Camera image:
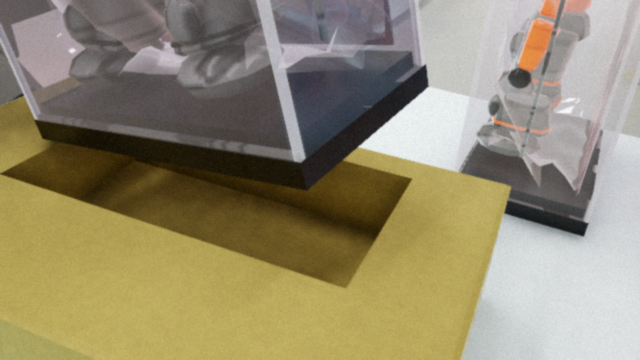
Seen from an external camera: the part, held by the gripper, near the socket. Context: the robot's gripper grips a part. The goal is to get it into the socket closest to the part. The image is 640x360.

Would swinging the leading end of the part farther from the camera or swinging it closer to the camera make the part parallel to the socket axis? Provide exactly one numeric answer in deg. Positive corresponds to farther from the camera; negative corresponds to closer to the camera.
4
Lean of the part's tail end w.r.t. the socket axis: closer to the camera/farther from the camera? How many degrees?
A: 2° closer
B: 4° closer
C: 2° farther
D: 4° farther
D
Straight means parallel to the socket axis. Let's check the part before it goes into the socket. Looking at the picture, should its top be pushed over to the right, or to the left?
Right
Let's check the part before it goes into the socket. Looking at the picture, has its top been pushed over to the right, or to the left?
Left
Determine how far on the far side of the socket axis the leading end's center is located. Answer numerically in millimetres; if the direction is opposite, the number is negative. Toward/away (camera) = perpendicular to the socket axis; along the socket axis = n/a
5.4
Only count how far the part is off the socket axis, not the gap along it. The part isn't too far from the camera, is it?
Yes, it is.
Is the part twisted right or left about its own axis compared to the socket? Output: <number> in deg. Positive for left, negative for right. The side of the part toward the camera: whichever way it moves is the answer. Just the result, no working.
12
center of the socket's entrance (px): (214, 176)
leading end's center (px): (222, 114)
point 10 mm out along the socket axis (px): (213, 138)
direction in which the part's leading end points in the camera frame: [0.19, 0.86, 0.47]
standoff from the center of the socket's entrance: 13.7 mm
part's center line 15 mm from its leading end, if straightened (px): (222, 53)
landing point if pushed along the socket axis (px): (223, 165)
